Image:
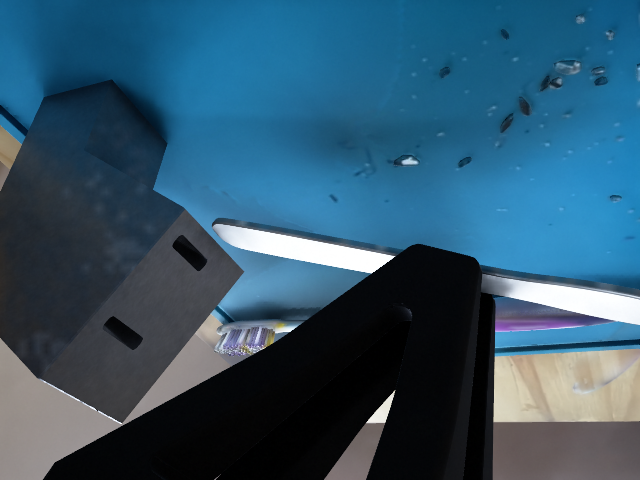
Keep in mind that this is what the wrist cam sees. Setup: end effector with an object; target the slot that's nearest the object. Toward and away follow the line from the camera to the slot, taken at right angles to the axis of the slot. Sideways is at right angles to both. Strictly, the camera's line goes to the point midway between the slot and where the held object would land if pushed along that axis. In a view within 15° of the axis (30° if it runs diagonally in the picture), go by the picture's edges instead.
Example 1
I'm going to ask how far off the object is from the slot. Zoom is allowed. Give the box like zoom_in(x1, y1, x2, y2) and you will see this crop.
zoom_in(100, 140, 350, 390)
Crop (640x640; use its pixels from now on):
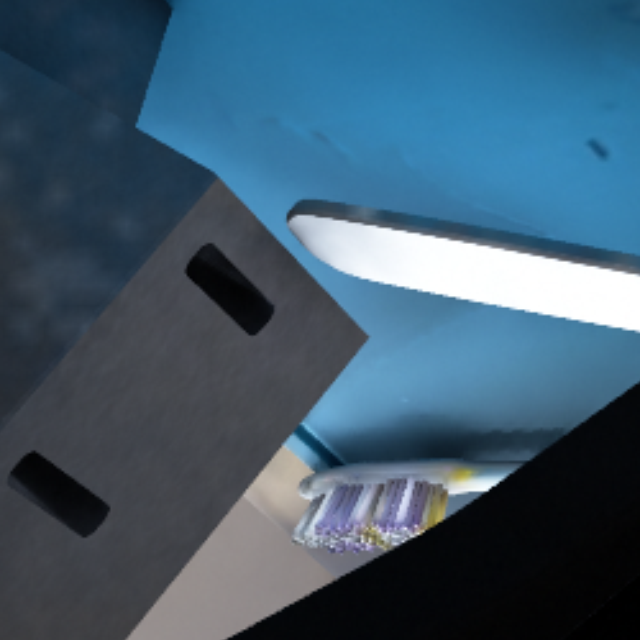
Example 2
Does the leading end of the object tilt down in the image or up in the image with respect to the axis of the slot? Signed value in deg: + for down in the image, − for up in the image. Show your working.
Leading end at (297, 231)
30 mm back along its center line: (540, 276)
If it were straight, that would be at (508, 353)
The difference has a component of 83.1 px up in the image
At about 11.55 px/mm, that's 83.1 / 11.55 = 7.2 mm
Its tail end leans asin(7.2 / 30) = 14° that way, so its leading end points down in the image
Final answer: 14
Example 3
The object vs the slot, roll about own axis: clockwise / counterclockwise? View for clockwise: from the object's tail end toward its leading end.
clockwise
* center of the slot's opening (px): (231, 290)
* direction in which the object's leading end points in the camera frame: [-0.79, -0.14, 0.59]
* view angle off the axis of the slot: 43°
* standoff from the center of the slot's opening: 3.5 mm
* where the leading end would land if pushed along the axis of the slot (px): (276, 219)
